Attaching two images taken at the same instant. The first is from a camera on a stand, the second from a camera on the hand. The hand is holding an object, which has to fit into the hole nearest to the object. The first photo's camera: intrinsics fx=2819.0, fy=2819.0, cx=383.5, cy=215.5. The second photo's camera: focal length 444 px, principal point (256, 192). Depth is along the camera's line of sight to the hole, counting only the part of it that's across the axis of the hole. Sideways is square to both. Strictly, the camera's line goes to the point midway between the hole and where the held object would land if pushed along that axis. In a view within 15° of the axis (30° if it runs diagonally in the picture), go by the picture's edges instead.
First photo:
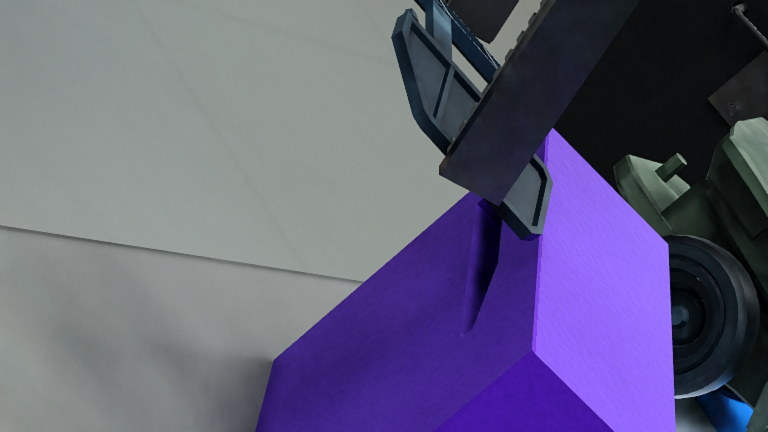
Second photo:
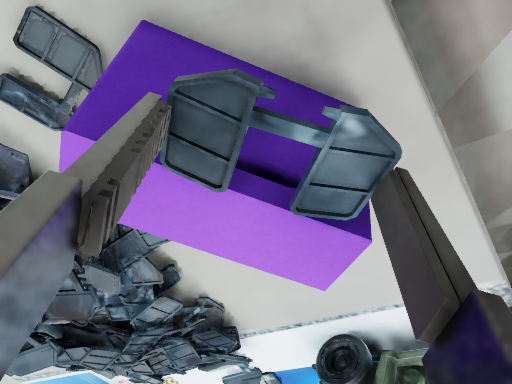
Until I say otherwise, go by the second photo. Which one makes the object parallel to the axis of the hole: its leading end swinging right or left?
left
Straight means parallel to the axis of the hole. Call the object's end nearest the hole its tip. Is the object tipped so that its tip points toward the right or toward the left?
Its tip points toward the right.
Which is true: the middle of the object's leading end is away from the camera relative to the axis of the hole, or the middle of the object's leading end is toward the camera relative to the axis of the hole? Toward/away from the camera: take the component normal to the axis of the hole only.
toward
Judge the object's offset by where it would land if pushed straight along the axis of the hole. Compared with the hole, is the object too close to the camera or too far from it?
Too close
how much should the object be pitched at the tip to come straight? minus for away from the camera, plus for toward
+6°
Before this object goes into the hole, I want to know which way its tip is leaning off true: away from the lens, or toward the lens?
Away from the lens
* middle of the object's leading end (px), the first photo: (537, 162)
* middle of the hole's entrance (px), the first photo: (484, 254)
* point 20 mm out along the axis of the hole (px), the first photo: (413, 184)
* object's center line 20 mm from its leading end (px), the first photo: (472, 89)
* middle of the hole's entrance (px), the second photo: (261, 168)
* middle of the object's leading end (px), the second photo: (257, 196)
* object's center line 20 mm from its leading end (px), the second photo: (275, 154)
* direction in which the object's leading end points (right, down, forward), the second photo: [-0.25, 0.60, 0.76]
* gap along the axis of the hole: 0.75 cm
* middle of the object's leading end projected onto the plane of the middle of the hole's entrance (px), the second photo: (249, 210)
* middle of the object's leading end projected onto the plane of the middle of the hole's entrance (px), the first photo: (564, 189)
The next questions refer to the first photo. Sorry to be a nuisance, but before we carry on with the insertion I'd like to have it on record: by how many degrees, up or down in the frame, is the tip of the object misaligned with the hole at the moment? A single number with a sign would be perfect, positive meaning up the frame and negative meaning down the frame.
-3°
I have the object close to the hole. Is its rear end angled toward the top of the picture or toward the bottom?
Top
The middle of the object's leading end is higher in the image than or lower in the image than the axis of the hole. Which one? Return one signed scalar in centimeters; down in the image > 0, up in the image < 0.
-2.00
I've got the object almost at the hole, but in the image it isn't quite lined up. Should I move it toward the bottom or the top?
bottom
